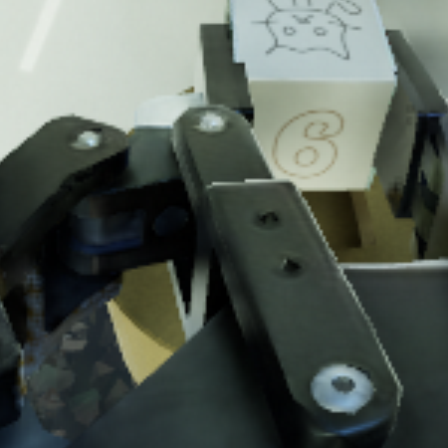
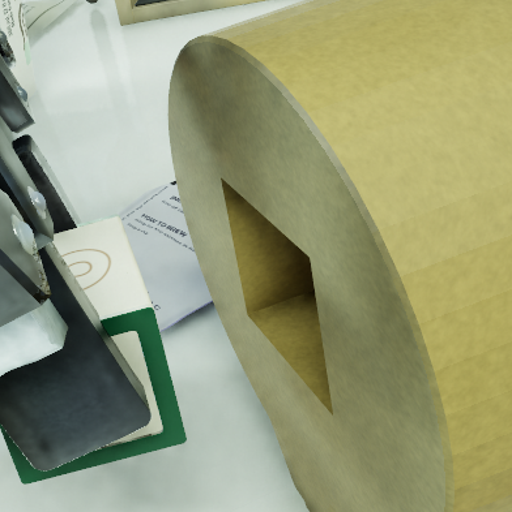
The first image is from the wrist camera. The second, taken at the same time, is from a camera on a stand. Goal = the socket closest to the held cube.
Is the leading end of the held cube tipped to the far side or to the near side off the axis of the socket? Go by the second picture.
Near side

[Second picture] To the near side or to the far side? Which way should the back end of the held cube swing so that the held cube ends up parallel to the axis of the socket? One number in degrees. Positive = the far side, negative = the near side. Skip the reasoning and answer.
-7

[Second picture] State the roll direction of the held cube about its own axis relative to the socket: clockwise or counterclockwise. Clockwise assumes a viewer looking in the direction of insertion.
Clockwise

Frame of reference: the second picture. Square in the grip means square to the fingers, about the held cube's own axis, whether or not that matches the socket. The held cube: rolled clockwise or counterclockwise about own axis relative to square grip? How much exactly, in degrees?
Clockwise, 1°

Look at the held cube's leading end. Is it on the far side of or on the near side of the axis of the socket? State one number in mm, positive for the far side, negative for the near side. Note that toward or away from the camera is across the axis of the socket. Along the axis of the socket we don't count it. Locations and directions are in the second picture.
-2.9

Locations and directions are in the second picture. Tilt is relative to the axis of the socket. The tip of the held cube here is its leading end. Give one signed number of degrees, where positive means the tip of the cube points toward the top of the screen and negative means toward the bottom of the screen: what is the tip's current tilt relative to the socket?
-5
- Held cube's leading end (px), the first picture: [290, 138]
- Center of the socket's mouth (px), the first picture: [293, 197]
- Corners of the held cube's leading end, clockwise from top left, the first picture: [217, 89], [348, 91], [369, 191], [222, 190]
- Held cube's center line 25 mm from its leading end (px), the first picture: [306, 46]
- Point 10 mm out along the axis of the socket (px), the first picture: [293, 169]
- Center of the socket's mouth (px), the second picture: [273, 290]
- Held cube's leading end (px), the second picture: [152, 322]
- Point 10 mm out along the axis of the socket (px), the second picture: [223, 308]
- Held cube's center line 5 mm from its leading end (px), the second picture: [125, 329]
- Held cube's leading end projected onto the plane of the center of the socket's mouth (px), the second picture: [273, 277]
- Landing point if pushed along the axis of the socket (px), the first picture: [291, 209]
